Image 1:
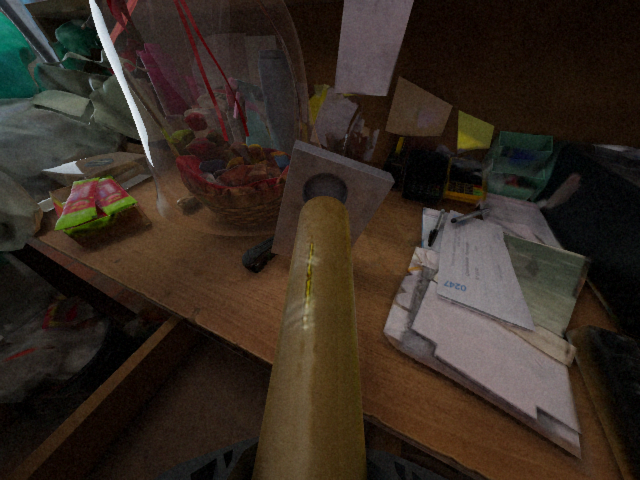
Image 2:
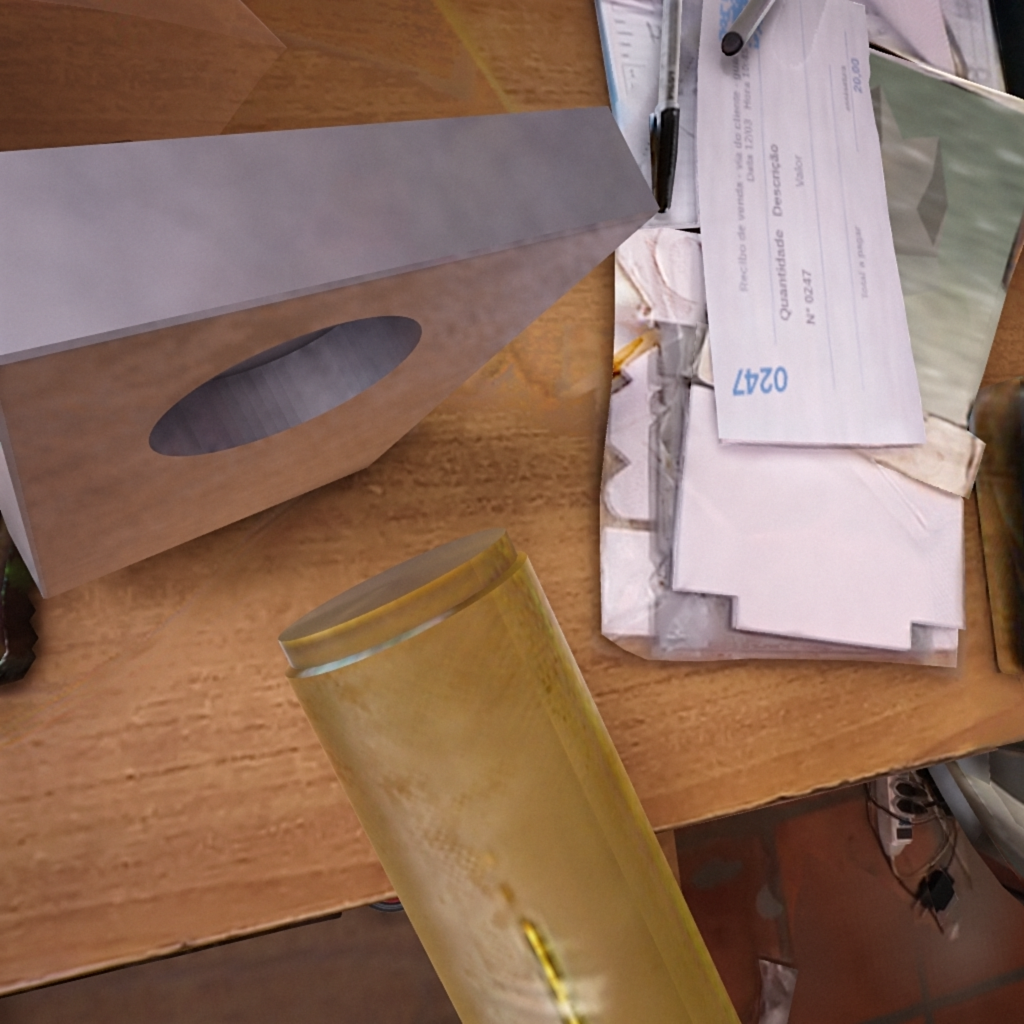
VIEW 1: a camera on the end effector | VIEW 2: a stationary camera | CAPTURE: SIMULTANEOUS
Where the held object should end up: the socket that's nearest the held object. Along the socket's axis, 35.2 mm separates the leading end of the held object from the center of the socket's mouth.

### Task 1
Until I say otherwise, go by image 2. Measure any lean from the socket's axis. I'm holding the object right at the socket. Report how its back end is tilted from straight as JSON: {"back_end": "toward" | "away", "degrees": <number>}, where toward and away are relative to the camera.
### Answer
{"back_end": "away", "degrees": 6}
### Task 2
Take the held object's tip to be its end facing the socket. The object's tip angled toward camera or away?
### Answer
toward
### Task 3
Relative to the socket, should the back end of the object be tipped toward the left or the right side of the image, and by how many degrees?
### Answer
Toward the right side, 2 degrees
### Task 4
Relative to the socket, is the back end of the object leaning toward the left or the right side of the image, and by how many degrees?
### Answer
Toward the left side, 2 degrees
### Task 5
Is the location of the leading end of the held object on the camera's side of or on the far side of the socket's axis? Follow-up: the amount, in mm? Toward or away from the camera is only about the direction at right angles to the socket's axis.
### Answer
Camera's side, 1 mm
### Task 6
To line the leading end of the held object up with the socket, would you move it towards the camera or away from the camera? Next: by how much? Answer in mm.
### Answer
Away, 1 mm
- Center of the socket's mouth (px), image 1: (324,194)
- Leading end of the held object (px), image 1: (324,214)
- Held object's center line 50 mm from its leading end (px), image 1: (321,261)
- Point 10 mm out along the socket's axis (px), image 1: (324,200)
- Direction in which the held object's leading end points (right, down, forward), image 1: [0.05, -0.76, 0.64]
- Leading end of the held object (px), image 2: (394,580)
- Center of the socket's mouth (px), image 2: (294,390)
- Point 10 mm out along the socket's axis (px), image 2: (322,445)
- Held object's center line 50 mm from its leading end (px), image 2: (519,839)
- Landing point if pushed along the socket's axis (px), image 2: (295,389)
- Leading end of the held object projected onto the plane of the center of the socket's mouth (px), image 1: (324,194)
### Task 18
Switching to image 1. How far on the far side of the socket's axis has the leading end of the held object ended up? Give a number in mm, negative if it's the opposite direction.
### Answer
-1
